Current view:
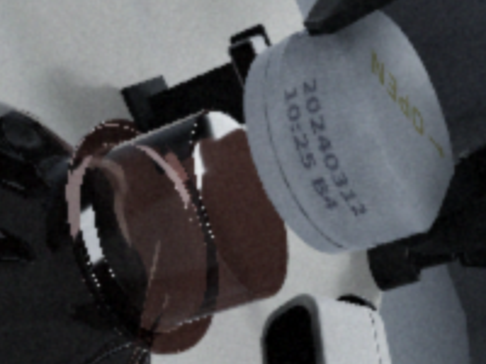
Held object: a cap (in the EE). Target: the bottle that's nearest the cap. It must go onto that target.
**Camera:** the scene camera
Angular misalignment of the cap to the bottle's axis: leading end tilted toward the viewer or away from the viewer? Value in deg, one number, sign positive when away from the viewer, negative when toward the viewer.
+12
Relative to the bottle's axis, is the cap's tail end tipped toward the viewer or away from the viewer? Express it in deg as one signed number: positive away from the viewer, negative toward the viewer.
-12
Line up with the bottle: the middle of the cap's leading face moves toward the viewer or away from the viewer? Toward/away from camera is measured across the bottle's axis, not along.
toward
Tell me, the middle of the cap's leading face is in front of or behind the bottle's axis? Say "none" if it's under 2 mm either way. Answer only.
behind
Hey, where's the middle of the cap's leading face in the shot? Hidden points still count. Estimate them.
(311, 148)
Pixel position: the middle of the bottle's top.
(246, 200)
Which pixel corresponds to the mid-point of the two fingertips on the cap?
(358, 145)
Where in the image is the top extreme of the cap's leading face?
(275, 46)
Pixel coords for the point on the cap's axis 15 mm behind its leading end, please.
(409, 113)
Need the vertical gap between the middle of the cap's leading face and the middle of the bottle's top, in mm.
7.0 mm
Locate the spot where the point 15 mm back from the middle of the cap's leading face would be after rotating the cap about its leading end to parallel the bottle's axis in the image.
(414, 110)
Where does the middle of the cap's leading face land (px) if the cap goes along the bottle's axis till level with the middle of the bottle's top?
(266, 164)
